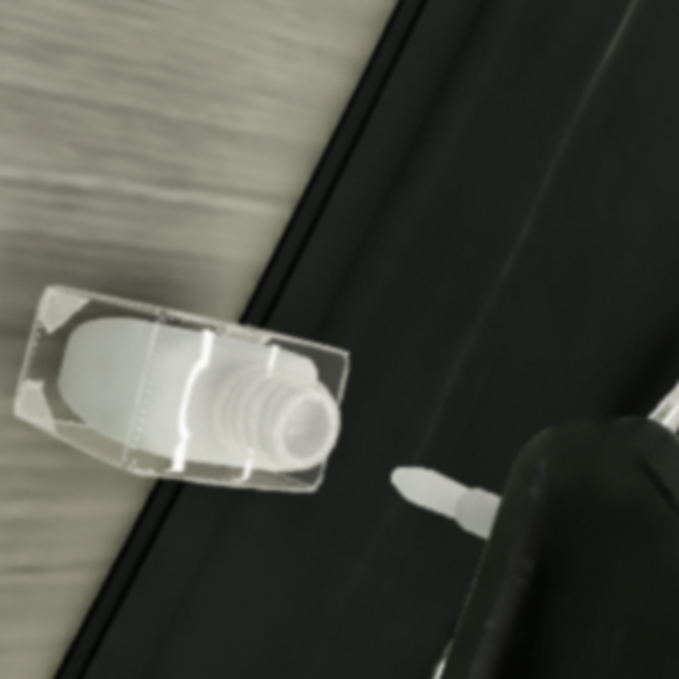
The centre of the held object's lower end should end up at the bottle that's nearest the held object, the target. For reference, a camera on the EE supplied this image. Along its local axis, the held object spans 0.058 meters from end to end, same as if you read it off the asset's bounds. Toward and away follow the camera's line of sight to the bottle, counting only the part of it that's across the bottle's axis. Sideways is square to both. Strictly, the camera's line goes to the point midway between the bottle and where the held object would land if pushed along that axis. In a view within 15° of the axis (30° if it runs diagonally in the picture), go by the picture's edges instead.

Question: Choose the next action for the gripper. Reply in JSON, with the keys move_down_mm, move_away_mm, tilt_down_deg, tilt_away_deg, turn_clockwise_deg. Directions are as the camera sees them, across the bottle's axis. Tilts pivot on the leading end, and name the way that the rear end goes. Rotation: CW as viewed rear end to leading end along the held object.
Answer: {"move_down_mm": -1.7, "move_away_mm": 3.3, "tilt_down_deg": -3, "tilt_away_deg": 3, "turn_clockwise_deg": 0}
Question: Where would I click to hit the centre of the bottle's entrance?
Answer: (308, 429)
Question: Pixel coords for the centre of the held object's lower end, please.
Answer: (400, 476)
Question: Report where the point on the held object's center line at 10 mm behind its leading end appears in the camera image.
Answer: (458, 502)
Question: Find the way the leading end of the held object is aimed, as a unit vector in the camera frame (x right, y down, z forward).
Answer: [-0.62, -0.13, 0.77]
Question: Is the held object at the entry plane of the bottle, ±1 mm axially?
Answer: no
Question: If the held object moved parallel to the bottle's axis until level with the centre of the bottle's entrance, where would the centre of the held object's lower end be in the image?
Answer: (283, 435)
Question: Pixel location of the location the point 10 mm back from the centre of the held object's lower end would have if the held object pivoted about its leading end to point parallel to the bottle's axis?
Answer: (464, 498)
